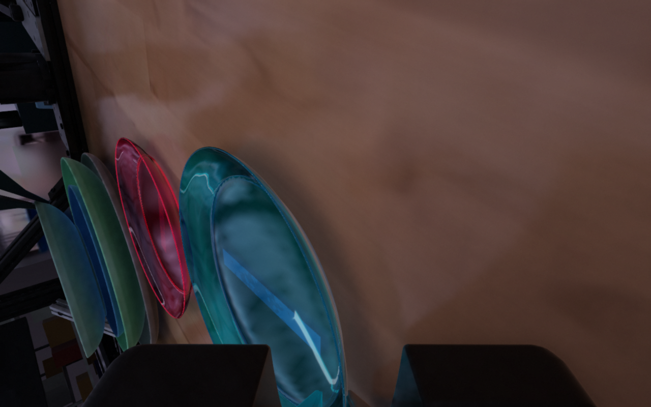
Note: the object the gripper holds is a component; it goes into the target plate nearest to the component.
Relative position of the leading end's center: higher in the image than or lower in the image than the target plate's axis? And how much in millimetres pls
10.1 mm lower

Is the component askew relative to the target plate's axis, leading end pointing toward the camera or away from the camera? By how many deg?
0.5° toward

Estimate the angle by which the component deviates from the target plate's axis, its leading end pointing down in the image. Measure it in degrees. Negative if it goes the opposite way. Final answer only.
-0.1
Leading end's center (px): (92, 270)
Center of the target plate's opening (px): (92, 261)
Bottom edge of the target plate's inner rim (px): (116, 334)
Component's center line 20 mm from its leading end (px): (74, 275)
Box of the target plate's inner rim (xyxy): [68, 186, 118, 334]
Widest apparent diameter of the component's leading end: 95 px
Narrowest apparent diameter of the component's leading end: 6 px
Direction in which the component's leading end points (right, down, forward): [0.77, -0.26, 0.58]
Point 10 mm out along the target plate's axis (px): (83, 264)
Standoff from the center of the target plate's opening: 2.5 mm
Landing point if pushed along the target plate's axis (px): (94, 269)
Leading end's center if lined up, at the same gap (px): (90, 262)
